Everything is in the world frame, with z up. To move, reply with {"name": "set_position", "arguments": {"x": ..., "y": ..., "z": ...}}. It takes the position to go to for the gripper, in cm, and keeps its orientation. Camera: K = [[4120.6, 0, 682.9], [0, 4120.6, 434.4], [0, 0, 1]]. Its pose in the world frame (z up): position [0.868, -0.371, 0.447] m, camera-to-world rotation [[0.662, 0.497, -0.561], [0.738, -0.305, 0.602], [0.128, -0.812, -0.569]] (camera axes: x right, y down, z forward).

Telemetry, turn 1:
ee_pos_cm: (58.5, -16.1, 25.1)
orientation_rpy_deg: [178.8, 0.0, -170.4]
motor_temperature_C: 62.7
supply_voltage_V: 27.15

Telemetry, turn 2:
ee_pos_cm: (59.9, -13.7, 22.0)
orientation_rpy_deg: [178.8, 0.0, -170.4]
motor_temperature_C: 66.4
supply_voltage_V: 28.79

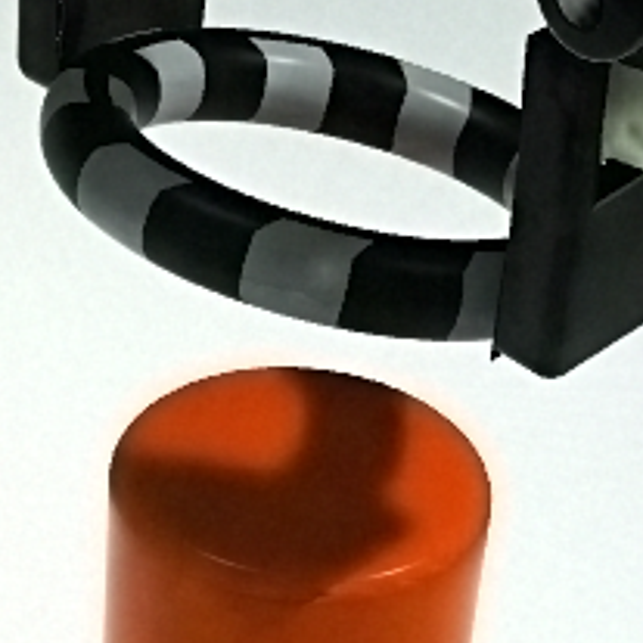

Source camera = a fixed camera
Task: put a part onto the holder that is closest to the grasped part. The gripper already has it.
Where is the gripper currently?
(59.9, -13.7, 22.0)
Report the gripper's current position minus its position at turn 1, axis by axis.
(1.4, 2.4, -3.1)
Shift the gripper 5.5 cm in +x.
{"name": "set_position", "arguments": {"x": 65.4, "y": -13.7, "z": 22.0}}
